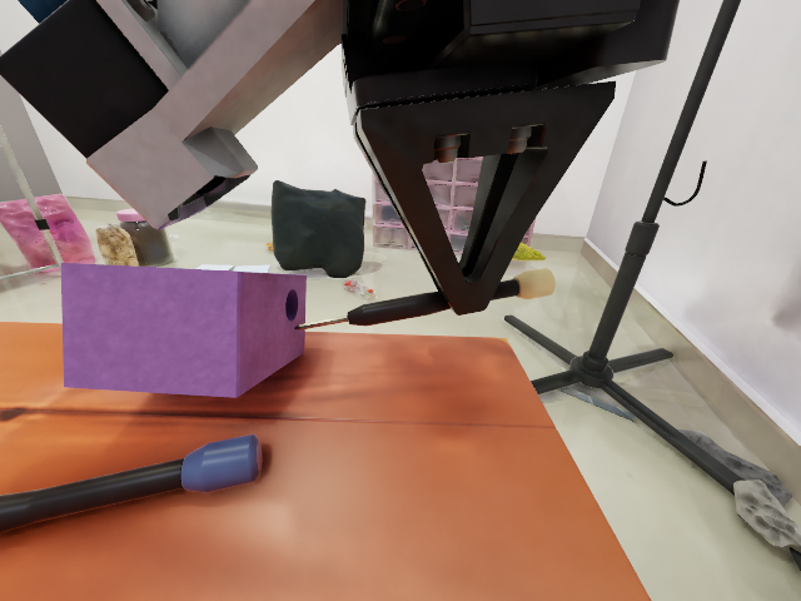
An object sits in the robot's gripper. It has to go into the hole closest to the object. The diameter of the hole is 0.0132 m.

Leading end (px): (293, 328)
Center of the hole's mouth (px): (292, 305)
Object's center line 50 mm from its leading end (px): (413, 306)
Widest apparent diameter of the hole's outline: 32 px
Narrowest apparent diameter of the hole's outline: 12 px
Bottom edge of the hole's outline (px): (290, 321)
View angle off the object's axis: 76°
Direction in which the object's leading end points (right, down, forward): [-0.98, 0.18, -0.10]
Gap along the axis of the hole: 1.4 mm
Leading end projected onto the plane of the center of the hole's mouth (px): (289, 328)
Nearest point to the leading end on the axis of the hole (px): (295, 305)
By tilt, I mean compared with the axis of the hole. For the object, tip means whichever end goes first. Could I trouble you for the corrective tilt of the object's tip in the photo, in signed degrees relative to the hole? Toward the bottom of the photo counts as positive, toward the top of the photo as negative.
-14°
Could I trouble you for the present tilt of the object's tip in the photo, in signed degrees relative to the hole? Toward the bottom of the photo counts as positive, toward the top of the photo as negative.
+14°
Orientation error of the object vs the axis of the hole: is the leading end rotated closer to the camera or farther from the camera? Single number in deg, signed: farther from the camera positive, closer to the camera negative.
-7
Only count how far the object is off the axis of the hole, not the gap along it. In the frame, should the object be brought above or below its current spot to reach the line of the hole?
Above
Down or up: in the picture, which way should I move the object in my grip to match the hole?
up
